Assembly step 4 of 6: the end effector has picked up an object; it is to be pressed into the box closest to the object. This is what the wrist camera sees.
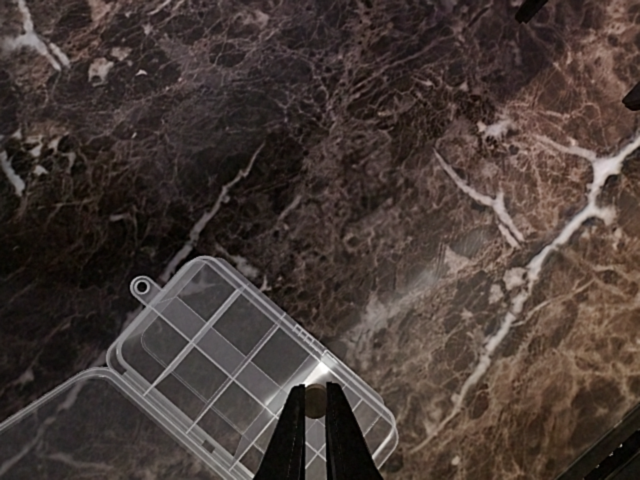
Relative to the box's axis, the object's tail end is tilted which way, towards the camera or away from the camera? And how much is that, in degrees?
0.3° towards

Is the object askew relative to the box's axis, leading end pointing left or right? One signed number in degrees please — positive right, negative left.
0.0

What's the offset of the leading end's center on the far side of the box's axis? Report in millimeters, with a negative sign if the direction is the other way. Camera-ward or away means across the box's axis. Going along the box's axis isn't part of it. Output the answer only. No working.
3.4

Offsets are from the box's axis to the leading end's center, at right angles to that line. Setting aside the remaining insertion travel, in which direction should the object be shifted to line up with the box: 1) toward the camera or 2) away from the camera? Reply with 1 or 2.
1
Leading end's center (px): (315, 396)
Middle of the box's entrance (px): (277, 370)
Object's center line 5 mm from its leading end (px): (315, 404)
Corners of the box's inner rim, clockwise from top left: (279, 326), (319, 362), (275, 414), (234, 378)
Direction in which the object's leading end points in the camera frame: [-0.03, 0.04, 1.00]
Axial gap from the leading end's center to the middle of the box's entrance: 9.0 mm
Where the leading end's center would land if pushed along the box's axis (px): (315, 382)
